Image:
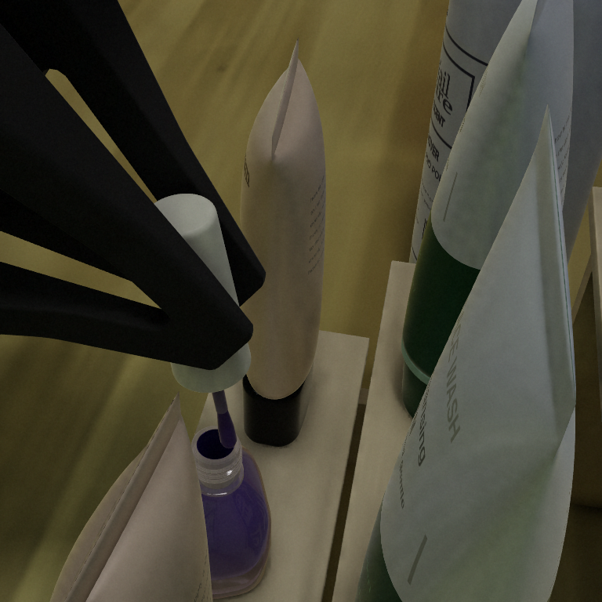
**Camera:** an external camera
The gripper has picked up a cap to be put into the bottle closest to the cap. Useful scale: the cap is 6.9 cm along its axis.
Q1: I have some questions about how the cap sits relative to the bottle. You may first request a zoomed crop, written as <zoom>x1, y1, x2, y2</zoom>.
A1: <zoom>120, 350, 320, 550</zoom>
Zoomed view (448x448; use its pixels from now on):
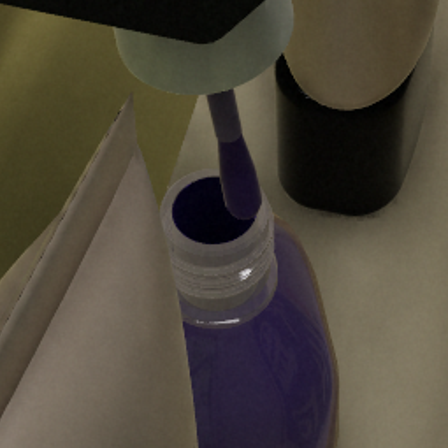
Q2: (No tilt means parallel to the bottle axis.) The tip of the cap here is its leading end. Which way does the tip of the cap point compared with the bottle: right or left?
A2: Right
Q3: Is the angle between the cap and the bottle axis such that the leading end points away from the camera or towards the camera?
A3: Towards
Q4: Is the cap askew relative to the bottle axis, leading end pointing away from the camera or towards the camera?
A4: Towards
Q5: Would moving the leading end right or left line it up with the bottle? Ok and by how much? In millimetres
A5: 3.4 mm left
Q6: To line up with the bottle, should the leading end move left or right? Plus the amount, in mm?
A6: 3.4 mm left
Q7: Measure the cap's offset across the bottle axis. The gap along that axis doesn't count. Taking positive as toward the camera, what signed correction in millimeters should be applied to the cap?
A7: -4.7 mm
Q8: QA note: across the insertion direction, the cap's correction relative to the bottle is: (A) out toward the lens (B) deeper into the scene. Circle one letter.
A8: B
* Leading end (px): [245, 209]
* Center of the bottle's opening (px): [214, 209]
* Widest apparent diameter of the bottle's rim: 82 px
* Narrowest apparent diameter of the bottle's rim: 66 px
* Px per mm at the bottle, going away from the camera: 7.4
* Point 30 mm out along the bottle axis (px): [205, 25]
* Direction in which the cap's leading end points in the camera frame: [0.09, 0.73, 0.67]
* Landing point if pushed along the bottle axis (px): [246, 242]
